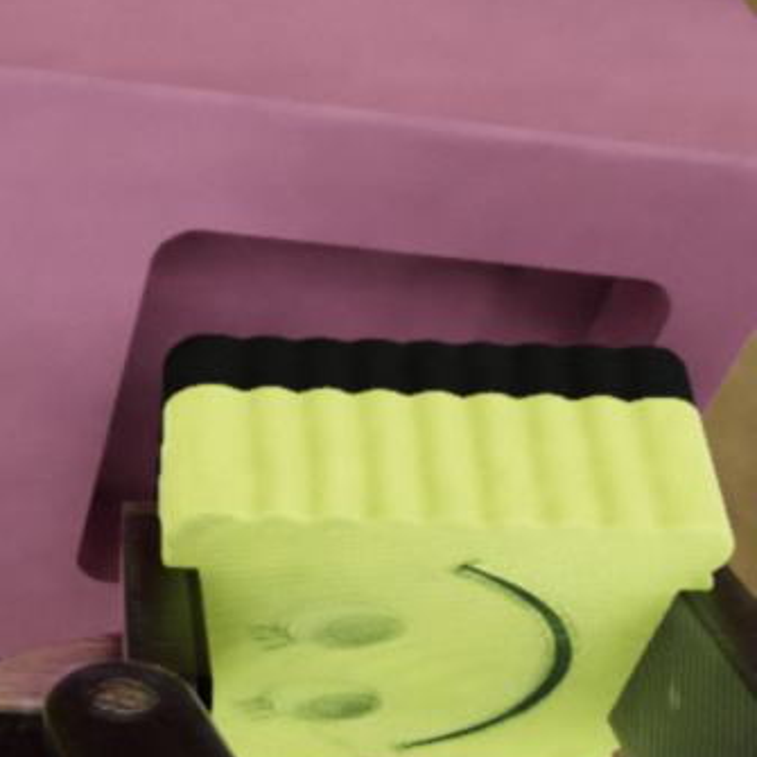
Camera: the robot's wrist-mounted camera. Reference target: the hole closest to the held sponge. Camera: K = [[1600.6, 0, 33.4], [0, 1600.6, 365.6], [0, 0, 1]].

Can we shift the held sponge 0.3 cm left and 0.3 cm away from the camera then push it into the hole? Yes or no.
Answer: No. Swing the held sponge's back end 5° right and 6° toward the camera, pivoting on its leading end. Twist it 9° clockwise, as seen from its back end. Then make that move, and push it straight in.

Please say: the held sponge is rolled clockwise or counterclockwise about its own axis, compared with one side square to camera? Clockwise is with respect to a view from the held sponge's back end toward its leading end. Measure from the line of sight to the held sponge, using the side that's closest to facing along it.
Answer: clockwise

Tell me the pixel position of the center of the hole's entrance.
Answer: (352, 444)

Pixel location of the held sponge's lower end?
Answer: (388, 490)

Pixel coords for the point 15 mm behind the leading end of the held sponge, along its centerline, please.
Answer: (402, 610)

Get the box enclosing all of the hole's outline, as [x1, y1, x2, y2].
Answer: [70, 224, 687, 617]

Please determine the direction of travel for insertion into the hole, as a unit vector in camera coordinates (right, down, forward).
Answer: [-0.01, -0.68, 0.73]

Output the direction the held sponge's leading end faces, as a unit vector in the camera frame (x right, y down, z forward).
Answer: [0.05, -0.76, 0.64]

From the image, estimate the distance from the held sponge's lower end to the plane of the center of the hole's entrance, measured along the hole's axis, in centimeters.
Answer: 1.0 cm

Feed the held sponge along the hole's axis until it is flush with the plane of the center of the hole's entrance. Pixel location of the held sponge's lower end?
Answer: (373, 424)

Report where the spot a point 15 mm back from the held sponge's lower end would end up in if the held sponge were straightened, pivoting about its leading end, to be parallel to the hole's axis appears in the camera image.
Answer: (413, 599)
